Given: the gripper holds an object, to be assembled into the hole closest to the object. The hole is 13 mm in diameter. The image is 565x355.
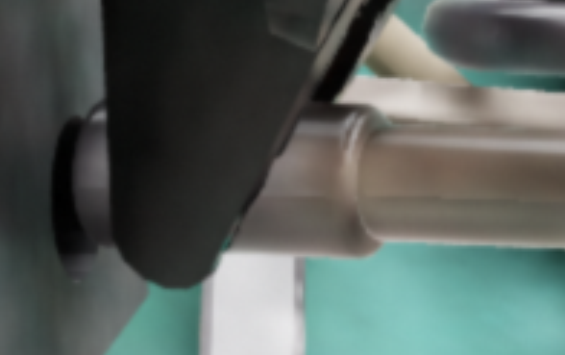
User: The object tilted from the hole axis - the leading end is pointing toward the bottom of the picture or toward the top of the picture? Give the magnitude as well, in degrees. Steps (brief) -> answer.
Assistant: Leading end at (100, 171)
30 mm back along its center line: (459, 185)
If it were straight, that would be at (475, 165)
The difference has a component of 19.9 px toward the bottom of the picture
At about 13.2 px/mm, that's 19.9 / 13.2 = 1.5 mm
Its tail end leans asin(1.5 / 30) = 3° that way, so its leading end points toward the top of the picture
Answer: Up, 3°
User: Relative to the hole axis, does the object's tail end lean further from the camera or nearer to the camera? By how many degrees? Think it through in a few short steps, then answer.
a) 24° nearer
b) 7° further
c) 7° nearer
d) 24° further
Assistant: If it were straight, the object would be seen about 72° from end-on
It's seen about 65° from end-on
Its tail end leans 72 - 65 = 7° nearer to the camera, so its leading end points further from the camera
Answer: c
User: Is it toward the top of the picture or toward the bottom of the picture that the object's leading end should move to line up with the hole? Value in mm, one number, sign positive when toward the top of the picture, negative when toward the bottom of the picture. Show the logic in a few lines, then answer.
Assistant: Leading end at (100, 171), hole at (77, 198)
Gap along the axis ≈ 2.2 mm
Pushed straight in, it lands at (73, 171)
Its miss has a component of 26.9 px toward the top of the picture
Scale that way ≈ 12.86 px/mm
Offset = 26.9 / 12.86 = 2.1 mm
Answer: -2.1
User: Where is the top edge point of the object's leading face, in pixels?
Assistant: (102, 93)
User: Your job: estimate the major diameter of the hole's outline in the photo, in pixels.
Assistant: 165 px
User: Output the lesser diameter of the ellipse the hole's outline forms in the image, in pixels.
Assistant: 52 px
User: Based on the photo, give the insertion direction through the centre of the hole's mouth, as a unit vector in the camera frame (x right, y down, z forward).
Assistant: [-0.96, 0.02, 0.28]
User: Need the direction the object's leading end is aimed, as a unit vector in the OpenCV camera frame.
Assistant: [-0.92, -0.04, 0.39]
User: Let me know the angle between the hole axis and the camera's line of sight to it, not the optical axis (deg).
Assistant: 72°
